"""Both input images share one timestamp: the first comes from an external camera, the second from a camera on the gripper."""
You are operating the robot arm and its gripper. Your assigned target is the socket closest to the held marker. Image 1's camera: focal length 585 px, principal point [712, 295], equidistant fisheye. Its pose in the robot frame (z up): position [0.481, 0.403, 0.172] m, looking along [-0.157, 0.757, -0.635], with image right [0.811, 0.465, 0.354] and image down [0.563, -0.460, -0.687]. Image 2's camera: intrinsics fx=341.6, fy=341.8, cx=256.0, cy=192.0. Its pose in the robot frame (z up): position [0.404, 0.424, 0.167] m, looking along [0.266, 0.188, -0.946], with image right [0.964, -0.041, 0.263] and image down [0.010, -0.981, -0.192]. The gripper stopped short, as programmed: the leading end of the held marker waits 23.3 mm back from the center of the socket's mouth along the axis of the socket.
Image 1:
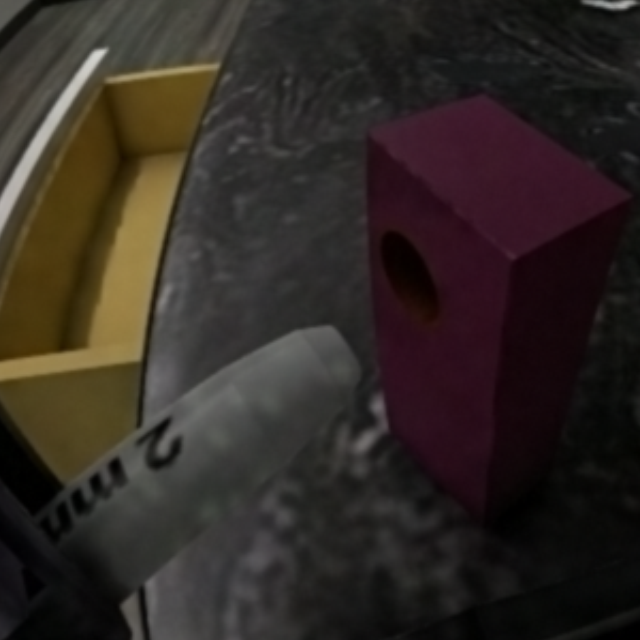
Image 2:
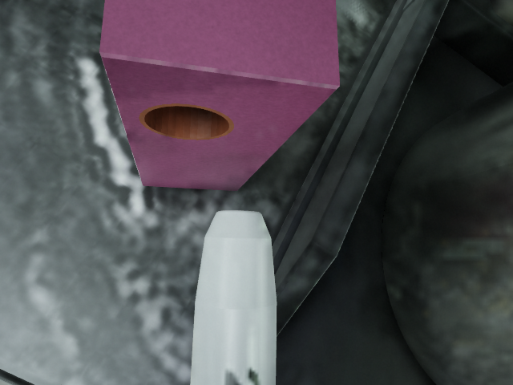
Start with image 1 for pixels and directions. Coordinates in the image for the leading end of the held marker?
[345, 350]

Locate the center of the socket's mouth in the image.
[408, 277]

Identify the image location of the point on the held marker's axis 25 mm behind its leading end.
[234, 433]

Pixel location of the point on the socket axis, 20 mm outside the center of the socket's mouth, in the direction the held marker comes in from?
[329, 321]

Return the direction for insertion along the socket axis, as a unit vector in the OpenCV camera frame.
[0.50, -0.43, 0.75]

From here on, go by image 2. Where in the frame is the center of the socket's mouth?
[187, 124]

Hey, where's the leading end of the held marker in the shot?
[238, 211]

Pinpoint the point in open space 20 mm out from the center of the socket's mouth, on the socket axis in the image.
[184, 199]

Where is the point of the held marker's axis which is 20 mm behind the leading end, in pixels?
[237, 297]

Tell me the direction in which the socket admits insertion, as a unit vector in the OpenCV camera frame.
[0.00, -0.98, 0.20]

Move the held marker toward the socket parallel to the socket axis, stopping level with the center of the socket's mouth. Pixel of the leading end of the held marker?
[240, 119]

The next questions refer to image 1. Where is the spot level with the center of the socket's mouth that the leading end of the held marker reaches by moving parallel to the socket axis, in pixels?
[444, 291]

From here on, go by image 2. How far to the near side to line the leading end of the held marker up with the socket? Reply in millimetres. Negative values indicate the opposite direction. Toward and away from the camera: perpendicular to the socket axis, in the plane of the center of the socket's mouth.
-5

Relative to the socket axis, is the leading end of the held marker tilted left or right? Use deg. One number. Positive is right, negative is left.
-0.2

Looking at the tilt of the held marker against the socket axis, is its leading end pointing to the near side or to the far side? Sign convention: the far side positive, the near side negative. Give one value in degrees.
-4.9

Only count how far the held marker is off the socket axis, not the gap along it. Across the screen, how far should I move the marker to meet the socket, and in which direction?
13 mm to the left

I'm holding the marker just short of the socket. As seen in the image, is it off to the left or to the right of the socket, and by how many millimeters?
To the right, 13 mm
